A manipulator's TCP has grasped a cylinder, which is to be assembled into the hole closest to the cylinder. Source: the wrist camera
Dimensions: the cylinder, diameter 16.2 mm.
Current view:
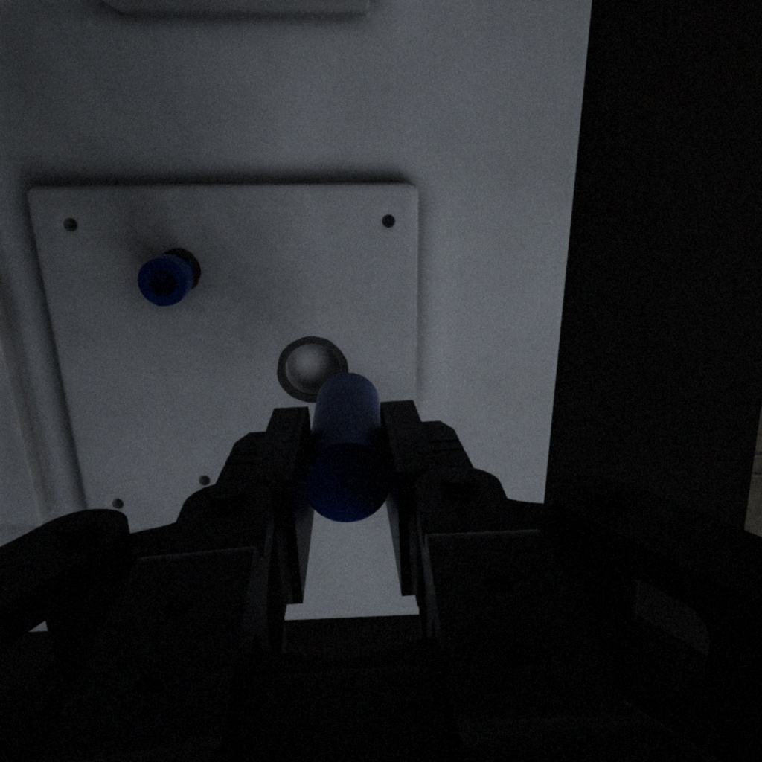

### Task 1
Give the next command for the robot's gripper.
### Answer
Tilt the cylinder's rear end 3 degrees further from the camera, pivoting on its leading end. Shift the cylinder 11 mm to the left and 3 mm further from the camera. Then guide it straight in.
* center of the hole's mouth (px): (312, 369)
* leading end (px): (347, 401)
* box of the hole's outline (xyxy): [285, 344, 340, 395]
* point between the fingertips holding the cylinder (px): (346, 461)
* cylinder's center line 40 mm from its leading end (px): (347, 464)
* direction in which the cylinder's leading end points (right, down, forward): [-0.05, -0.28, 0.96]
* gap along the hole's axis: 34 mm
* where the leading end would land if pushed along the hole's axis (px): (347, 362)
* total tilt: 4 degrees
